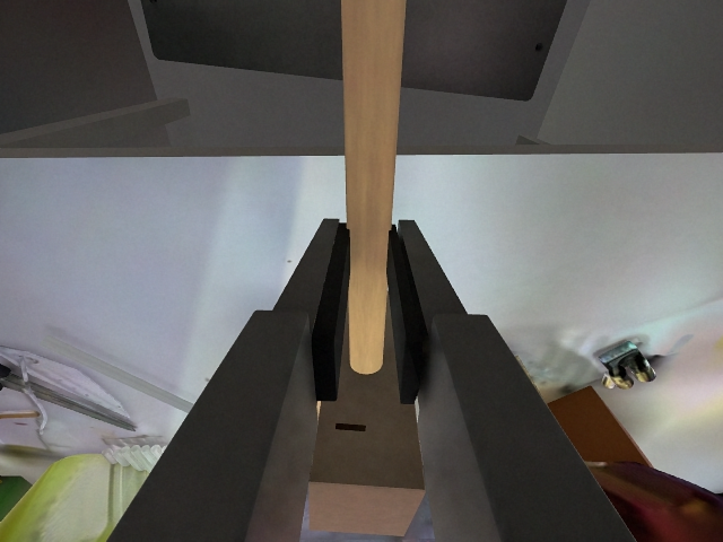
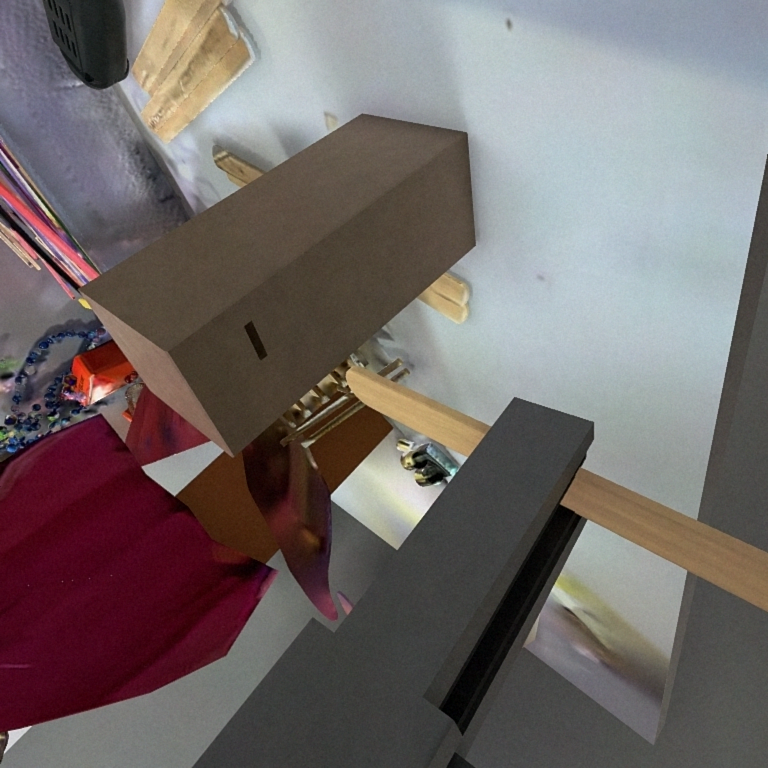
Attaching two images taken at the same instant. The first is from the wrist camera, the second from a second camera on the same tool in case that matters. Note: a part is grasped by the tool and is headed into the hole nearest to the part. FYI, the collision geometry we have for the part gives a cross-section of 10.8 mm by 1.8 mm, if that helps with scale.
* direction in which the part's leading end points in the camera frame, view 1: [-0.01, 0.83, 0.56]
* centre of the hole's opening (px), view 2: (256,341)
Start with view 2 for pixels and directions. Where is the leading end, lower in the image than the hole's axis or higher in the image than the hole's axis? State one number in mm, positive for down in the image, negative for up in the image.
-3.0
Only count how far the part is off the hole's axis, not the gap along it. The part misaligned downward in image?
No
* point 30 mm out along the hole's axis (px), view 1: (357,377)
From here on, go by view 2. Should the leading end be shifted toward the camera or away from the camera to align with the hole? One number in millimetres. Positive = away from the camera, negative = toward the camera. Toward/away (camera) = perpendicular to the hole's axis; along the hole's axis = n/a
-5.0
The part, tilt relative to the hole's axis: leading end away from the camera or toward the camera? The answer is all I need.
away
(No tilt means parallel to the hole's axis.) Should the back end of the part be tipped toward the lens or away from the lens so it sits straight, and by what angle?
Away from the lens, 4.3°
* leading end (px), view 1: (365,372)
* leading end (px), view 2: (349,379)
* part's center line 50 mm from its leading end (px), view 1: (368,244)
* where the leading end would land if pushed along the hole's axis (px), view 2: (275,338)
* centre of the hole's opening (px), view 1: (350,427)
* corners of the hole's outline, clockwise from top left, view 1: (335,423), (365,425), (365,431), (335,429)
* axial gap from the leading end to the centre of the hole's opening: 26.1 mm
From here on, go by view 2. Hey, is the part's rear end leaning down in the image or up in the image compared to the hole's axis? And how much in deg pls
up, 2.6°
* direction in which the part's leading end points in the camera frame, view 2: [-0.71, -0.33, 0.62]
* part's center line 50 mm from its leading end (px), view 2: (551,478)
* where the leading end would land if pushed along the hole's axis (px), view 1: (359,415)
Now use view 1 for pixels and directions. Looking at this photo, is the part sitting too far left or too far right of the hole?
It's sitting too far right.
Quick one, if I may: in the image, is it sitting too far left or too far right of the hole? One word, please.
right
